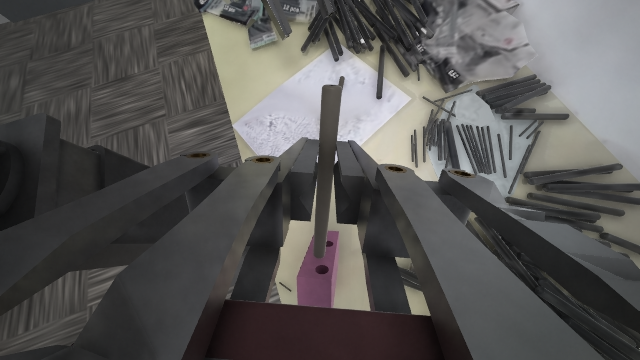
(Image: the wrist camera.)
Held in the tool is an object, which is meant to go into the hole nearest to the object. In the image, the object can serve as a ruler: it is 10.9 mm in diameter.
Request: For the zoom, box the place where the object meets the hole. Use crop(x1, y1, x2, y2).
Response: crop(250, 190, 350, 290)
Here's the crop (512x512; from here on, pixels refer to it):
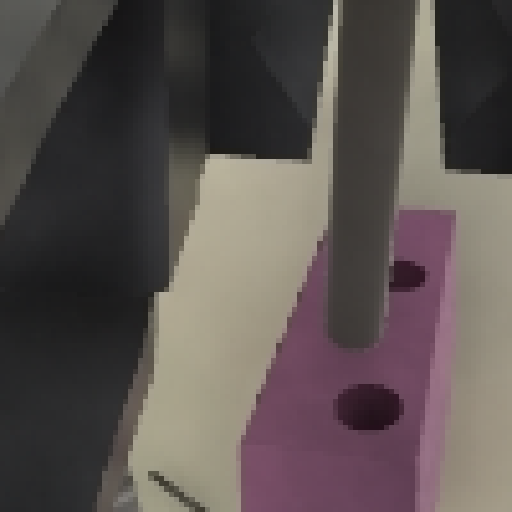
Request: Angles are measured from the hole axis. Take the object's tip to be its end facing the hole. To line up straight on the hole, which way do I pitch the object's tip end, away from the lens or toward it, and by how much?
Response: Toward the lens, 18°
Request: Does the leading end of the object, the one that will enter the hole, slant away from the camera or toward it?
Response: away
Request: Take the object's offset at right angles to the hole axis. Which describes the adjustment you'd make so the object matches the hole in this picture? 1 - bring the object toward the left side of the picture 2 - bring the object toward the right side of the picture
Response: 2
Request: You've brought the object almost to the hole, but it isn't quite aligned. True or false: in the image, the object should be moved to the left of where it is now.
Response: False
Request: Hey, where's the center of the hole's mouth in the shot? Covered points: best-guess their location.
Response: (368, 406)
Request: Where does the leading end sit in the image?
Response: (353, 329)
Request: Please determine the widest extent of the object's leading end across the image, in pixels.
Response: 62
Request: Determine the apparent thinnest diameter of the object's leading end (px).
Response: 52
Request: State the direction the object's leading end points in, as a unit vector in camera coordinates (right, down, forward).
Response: [-0.05, 0.85, 0.52]
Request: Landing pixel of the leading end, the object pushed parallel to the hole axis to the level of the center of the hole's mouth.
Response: (354, 403)
